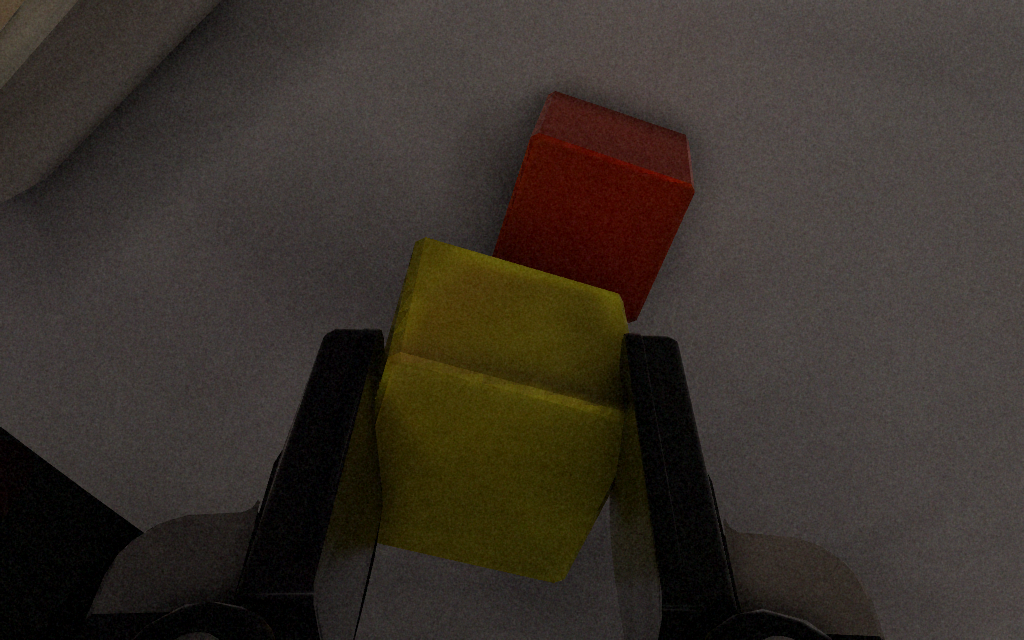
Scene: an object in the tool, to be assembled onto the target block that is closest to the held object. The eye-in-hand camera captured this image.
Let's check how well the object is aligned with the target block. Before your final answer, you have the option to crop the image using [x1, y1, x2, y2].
[260, 0, 860, 600]
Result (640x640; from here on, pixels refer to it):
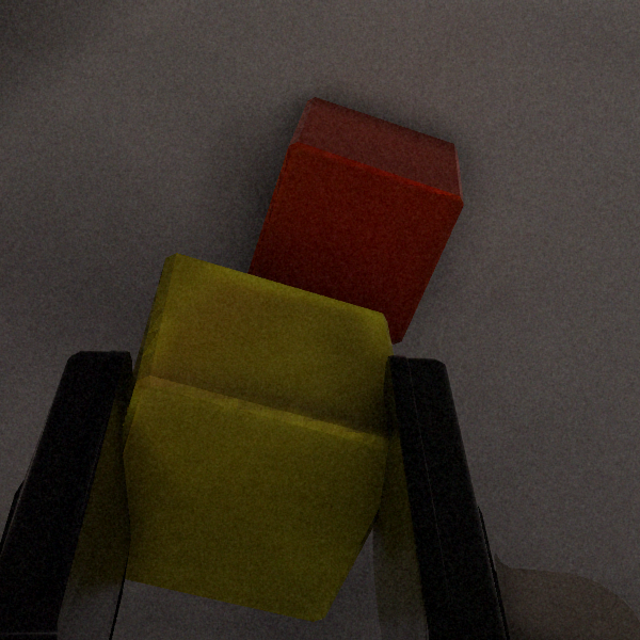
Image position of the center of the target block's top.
[348, 250]
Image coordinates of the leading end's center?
[247, 370]
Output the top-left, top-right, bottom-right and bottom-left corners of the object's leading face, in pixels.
[168, 247], [391, 312], [314, 474], [116, 423]
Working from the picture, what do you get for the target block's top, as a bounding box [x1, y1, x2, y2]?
[239, 139, 468, 350]
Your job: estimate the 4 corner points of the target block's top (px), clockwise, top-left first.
[288, 139], [468, 199], [400, 350], [239, 296]
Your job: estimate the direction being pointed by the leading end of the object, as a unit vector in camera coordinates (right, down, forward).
[0.01, -0.55, 0.83]
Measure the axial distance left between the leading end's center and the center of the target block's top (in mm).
32.1 mm
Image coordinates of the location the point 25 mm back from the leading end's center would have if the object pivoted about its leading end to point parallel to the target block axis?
[211, 487]
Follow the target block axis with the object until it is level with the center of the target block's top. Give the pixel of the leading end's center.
[279, 270]
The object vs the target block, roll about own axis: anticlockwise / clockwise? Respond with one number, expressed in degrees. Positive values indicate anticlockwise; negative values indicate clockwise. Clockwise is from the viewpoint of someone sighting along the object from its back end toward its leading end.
-2
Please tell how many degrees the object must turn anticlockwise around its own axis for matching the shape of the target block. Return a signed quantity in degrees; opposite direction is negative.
2
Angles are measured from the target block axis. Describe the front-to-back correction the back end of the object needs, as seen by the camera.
Leaning toward the camera
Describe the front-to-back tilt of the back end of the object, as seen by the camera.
Leaning away from the camera
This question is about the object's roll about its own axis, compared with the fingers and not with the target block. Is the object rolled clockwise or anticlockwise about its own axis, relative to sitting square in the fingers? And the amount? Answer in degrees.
clockwise, 16 degrees
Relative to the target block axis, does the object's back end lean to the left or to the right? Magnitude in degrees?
right, 8 degrees
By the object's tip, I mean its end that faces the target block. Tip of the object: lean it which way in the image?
Right
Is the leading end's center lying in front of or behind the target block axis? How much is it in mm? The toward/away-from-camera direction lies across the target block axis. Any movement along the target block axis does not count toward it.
behind, 6.5 mm
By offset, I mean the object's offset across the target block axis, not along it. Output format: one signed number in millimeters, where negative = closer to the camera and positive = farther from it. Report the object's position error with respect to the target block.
6.5
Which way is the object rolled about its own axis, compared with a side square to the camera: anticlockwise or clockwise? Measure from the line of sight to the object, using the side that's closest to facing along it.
clockwise
